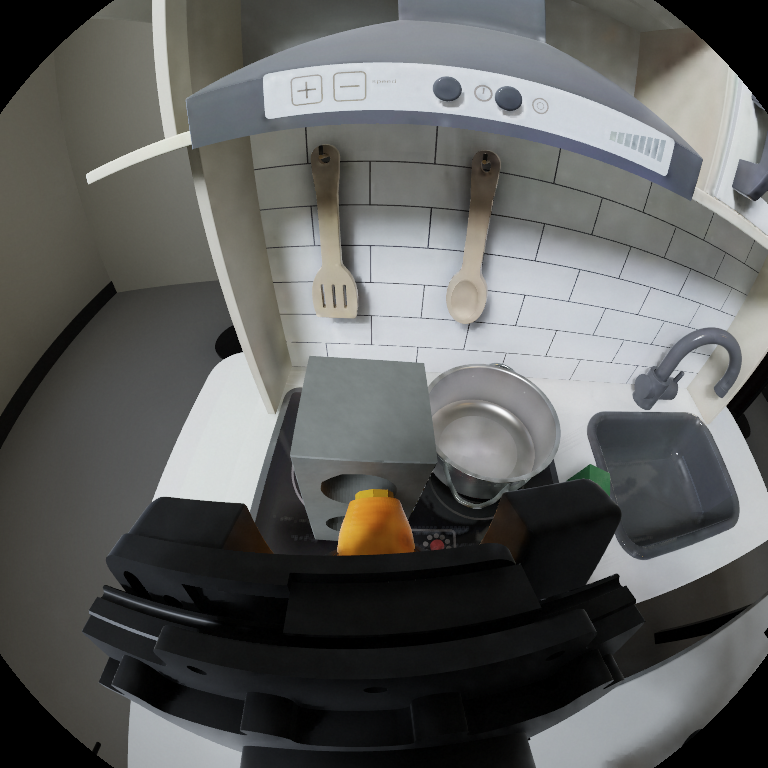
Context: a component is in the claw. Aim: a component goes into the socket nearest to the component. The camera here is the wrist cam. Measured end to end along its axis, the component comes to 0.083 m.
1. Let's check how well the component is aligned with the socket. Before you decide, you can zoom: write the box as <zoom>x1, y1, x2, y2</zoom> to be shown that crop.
<zoom>300, 420, 470, 590</zoom>
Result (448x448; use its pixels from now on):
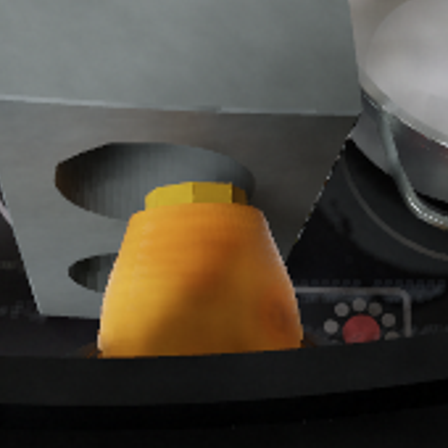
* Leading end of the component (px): [195, 194]
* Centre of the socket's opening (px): [153, 186]
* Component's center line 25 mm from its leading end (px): [199, 324]
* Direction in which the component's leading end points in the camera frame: [-0.04, -0.83, 0.56]
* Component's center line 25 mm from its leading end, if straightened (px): [196, 321]
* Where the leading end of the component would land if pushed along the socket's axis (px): [195, 185]
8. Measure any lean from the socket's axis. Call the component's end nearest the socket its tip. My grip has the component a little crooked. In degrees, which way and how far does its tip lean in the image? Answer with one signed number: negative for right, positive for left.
2°
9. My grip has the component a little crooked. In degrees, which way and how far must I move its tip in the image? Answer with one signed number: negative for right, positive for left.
-2°
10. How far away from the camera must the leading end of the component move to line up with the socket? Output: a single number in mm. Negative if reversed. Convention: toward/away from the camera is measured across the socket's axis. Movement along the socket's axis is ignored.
+1
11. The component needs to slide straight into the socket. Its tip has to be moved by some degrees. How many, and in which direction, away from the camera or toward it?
8 degrees, away from the camera.
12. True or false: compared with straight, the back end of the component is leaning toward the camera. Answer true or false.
false
